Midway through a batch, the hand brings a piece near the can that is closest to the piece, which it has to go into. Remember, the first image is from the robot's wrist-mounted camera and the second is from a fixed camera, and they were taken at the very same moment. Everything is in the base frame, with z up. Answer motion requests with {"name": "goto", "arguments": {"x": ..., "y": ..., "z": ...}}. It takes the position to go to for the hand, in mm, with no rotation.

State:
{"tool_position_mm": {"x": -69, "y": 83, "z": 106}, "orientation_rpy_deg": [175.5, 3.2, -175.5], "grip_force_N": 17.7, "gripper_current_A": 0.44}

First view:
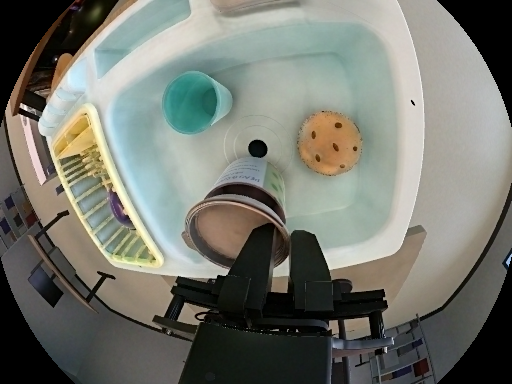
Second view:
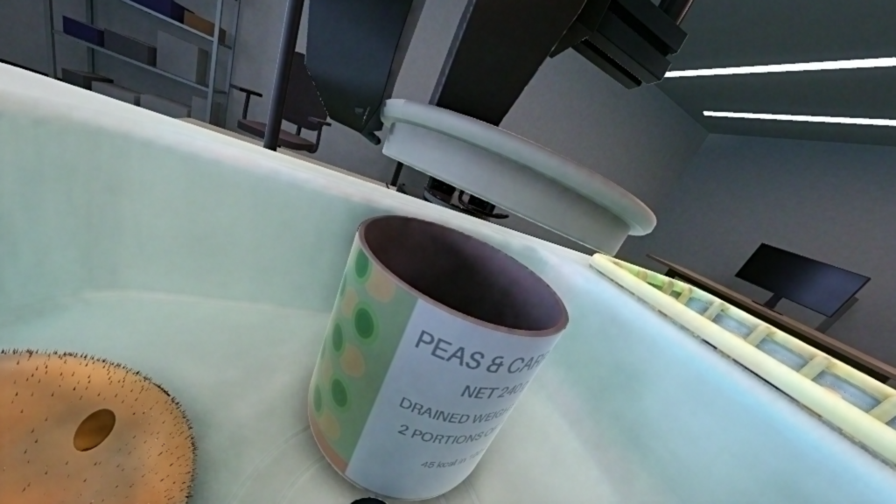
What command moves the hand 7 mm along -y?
{"name": "goto", "arguments": {"x": -69, "y": 76, "z": 106}}
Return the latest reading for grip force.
17.7 N
